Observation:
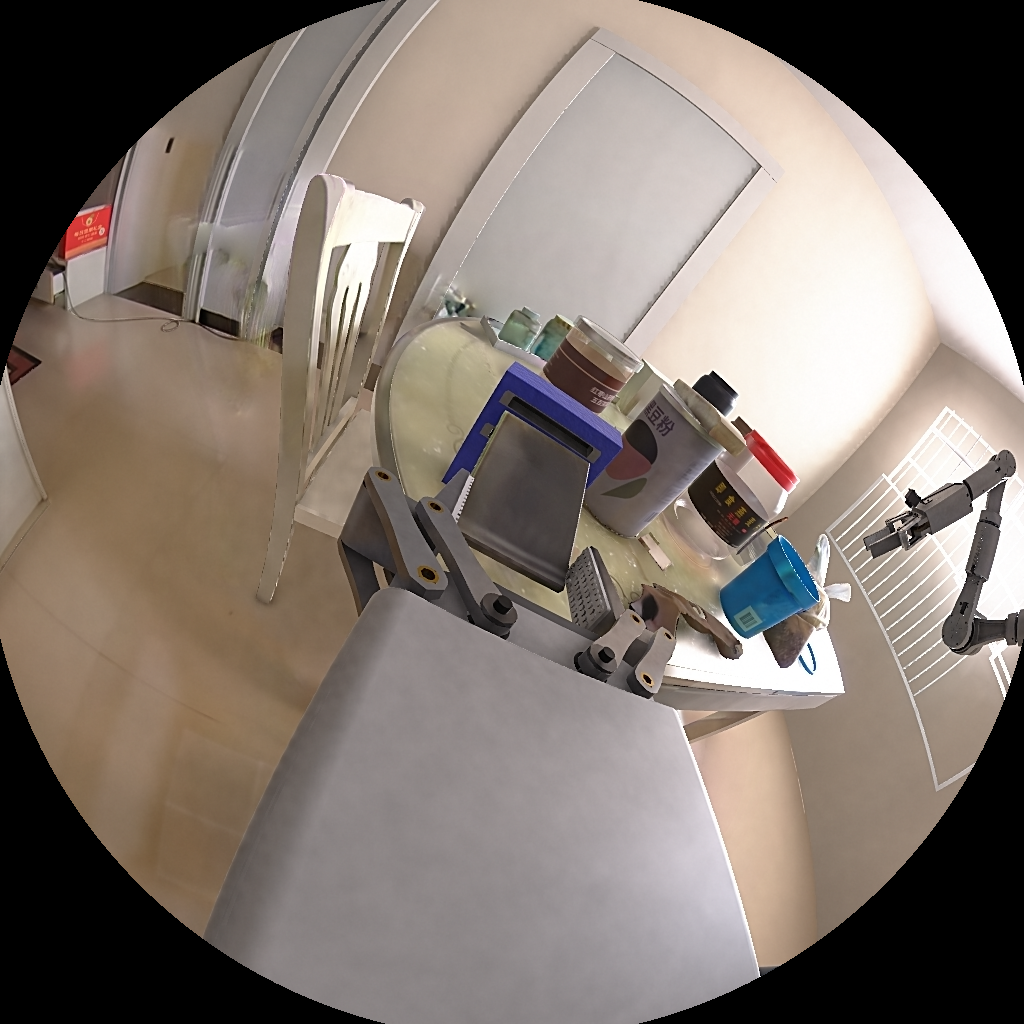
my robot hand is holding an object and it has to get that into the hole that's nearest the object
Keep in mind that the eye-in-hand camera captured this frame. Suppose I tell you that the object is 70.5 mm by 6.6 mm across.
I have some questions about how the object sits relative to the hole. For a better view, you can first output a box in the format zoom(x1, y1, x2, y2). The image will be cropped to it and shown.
zoom(510, 350, 790, 630)
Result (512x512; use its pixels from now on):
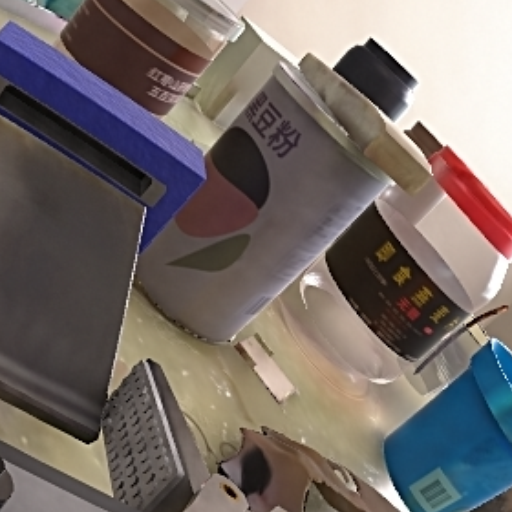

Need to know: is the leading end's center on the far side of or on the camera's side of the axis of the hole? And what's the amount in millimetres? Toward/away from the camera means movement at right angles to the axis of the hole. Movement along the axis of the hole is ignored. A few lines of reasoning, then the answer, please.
Leading end at (68, 163), hole at (76, 140)
Gap along the axis ≈ 29.0 mm
Pushed straight in, it lands at (76, 135)
Its miss has a component of 5.2 px towards the camera
Scale that way ≈ 2.19 px/mm
Offset = 5.2 / 2.19 = 2.4 mm
So: 2.4 mm to the camera's side

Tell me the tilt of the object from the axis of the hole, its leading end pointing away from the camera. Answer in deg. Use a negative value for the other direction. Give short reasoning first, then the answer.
Leading end at (68, 163)
50 mm back along its center line: (37, 253)
If it were straight, that would be at (48, 227)
The difference has a component of 30.8 px away from the camera
At about 2.65 px/mm, that's 30.8 / 2.65 = 11.6 mm
Its tail end leans asin(11.6 / 50) = 13° that way, so its leading end points towards the camera
So: -13

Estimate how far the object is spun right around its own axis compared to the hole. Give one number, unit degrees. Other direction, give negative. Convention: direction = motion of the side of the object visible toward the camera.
1

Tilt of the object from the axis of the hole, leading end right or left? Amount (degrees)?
1° right
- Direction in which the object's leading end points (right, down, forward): [0.27, -0.73, 0.63]
